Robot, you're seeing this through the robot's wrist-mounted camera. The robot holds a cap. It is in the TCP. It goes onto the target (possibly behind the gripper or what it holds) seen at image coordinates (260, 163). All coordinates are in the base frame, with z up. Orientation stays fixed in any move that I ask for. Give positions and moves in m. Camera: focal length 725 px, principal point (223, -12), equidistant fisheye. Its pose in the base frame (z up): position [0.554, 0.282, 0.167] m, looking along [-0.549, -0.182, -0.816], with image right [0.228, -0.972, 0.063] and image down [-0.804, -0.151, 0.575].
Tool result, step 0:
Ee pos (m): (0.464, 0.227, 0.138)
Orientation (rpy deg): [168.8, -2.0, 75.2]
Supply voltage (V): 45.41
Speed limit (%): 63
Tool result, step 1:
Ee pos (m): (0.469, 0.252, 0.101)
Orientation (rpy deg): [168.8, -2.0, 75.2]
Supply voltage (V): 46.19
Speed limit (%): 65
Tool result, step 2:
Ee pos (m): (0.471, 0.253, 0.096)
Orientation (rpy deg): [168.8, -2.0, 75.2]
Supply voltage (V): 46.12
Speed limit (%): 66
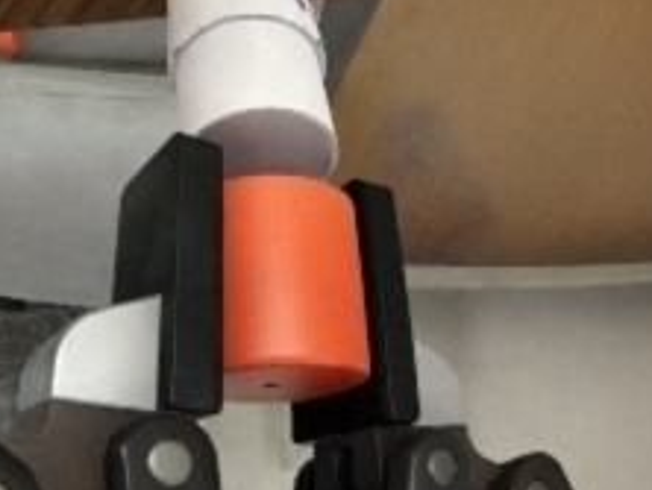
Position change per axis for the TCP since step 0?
(0.007, 0.026, -0.042)
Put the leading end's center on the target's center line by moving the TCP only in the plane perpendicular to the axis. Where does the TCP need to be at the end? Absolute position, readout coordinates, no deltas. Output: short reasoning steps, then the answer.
Now at (0.471, 0.253, 0.096)
Move by (0.007, 0.002, 0.000)
x: 0.471 + 0.007 = 0.478
y: 0.253 + 0.002 = 0.255
z: 0.096 + 0.000 = 0.096
=> (0.478, 0.255, 0.096)
